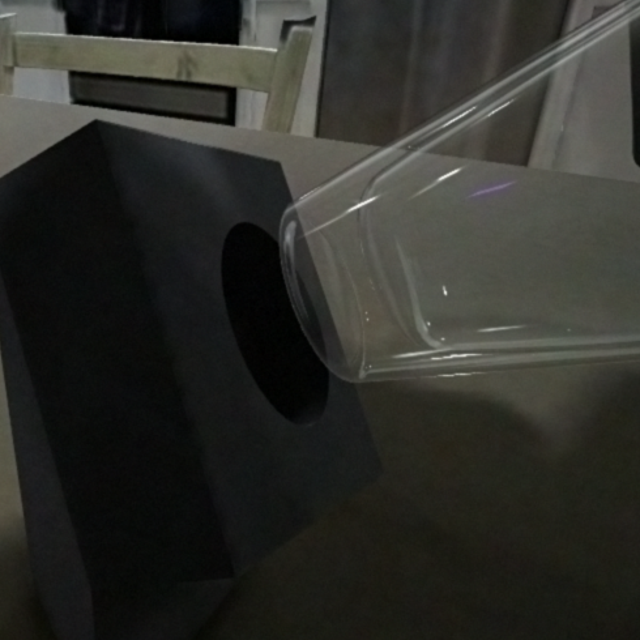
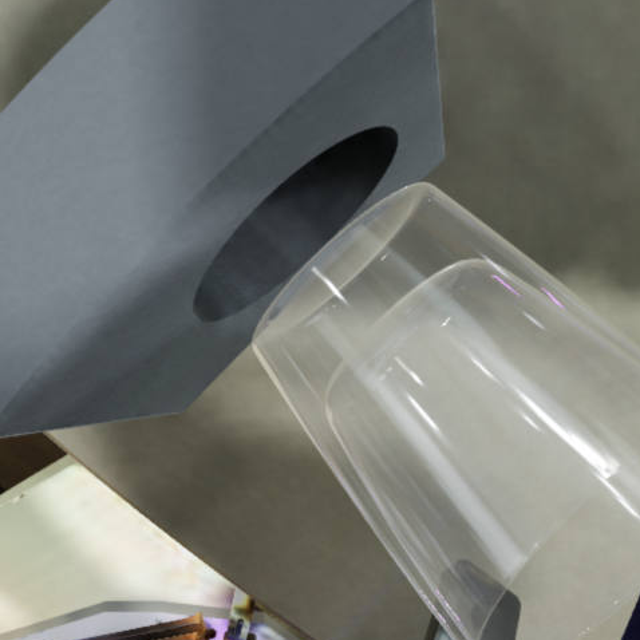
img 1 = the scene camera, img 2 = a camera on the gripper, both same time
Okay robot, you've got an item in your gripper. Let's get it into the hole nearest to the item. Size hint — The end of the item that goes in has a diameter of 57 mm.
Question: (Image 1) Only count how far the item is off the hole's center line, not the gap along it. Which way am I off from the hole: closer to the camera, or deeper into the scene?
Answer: Deeper into the scene.
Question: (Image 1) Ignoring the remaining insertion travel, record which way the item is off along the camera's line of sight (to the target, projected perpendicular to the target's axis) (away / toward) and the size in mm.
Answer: Away, 1.4 mm
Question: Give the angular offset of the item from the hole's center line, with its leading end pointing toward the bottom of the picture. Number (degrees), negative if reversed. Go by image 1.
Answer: -1
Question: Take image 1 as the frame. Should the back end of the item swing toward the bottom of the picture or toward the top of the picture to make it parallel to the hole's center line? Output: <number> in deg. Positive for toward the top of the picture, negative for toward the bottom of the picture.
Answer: 1
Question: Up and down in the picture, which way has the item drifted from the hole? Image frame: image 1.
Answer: Up
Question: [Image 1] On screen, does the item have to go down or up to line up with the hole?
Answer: Down
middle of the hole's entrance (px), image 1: (278, 321)
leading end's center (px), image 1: (323, 291)
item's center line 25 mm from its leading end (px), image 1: (425, 258)
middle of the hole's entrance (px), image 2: (298, 227)
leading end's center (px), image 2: (340, 264)
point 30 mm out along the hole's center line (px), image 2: (391, 326)
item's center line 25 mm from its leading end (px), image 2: (421, 352)
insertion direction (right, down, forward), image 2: [-0.69, -0.72, -0.06]
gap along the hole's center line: 13.4 mm
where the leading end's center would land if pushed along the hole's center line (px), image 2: (297, 220)
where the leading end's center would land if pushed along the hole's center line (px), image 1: (275, 307)
